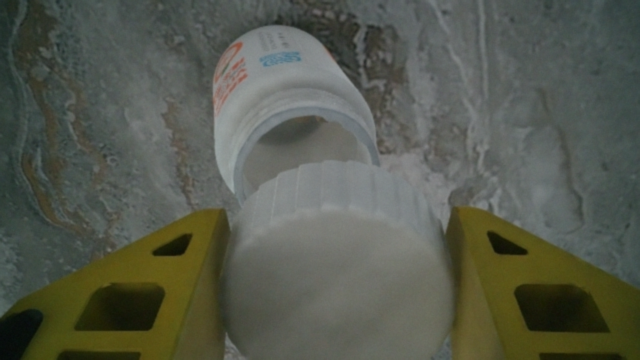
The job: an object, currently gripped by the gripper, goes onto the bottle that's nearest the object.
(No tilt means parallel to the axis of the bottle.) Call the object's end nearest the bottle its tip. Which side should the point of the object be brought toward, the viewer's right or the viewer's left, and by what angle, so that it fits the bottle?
The viewer's left, 11°

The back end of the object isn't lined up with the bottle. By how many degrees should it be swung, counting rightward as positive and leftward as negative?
+11°

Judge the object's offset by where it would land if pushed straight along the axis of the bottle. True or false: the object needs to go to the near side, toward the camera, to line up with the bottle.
True

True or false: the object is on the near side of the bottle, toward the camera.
False

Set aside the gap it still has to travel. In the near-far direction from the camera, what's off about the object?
It's too far from the camera.
